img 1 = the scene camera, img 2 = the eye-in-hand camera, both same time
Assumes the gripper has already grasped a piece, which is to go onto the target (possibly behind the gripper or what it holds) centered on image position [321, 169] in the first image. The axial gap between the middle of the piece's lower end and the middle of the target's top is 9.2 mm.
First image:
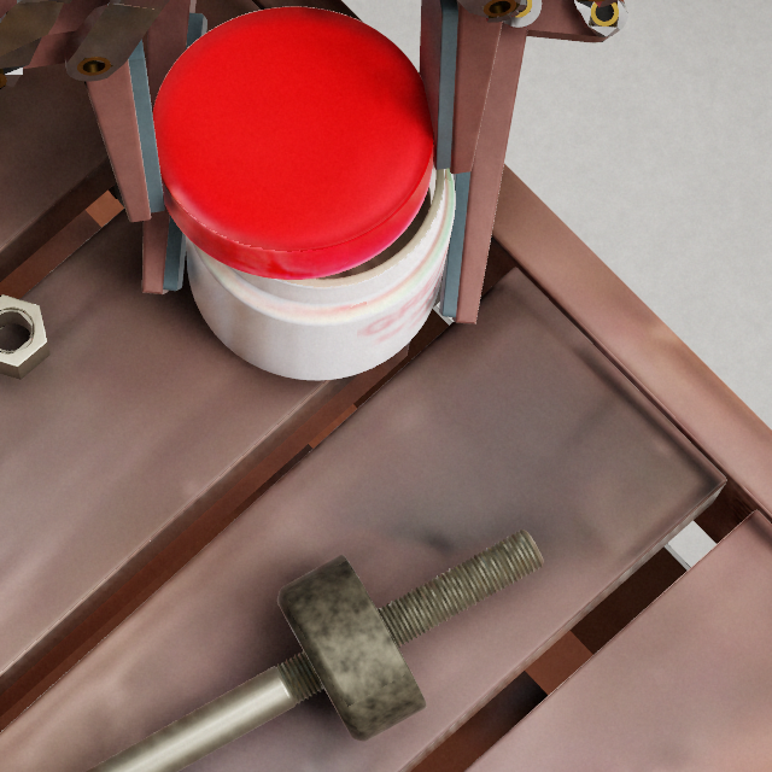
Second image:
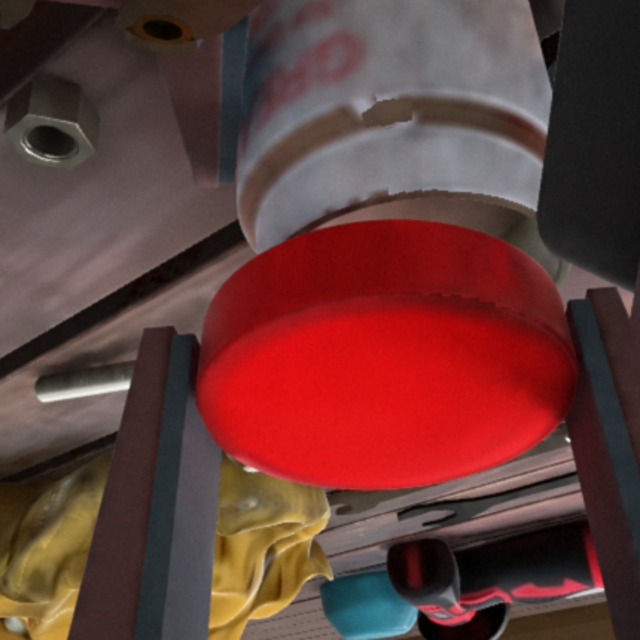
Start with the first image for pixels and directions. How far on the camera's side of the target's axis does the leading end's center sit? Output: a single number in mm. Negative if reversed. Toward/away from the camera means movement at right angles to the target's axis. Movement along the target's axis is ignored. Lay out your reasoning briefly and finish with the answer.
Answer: The first image: leading end at (294, 157), target at (321, 169)
The second image: leading end at (385, 342), target at (416, 288)
Let g be the gap along the axis, d the offset away from the first image's camera, and s the offset to the right in the first image
s ≈ -5.7 mm
In the first image it looks 2.0 mm out along the axis: 0.36 g + 0.93 d + 0.01 s = 2.0
In the second image it looks 7.8 mm out along the axis: 0.87 g - 0.48 d + 0.13 s = 7.8
Solving: g = 9.1 mm, d = -1.3 mm
So: 1.3

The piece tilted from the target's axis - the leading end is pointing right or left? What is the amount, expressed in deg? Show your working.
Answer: Leading end at (294, 157)
10 mm back along its center line: (292, 132)
If it were straight, that would be at (295, 138)
The difference has a component of 2.9 px left
At about 5.06 px/mm, that's 2.9 / 5.06 = 0.6 mm
Its rear end leans asin(0.6 / 10) = 3° that way, so its leading end points right
So: 3° right

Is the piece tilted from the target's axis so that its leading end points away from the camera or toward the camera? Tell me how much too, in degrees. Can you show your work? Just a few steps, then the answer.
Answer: Leading end at (294, 157)
10 mm back along its center line: (292, 132)
If it were straight, that would be at (295, 138)
The difference has a component of 6.7 px away from the camera
At about 4.72 px/mm, that's 6.7 / 4.72 = 1.4 mm
Its rear end leans asin(1.4 / 10) = 8° that way, so its leading end points toward the camera
So: 8° toward
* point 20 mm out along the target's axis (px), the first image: (324, 133)
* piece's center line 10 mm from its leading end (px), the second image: (389, 397)
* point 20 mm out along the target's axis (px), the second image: (431, 402)
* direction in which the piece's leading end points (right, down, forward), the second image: [-0.08, -0.80, 0.59]
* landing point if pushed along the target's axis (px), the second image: (380, 292)
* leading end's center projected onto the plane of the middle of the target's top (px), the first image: (293, 173)
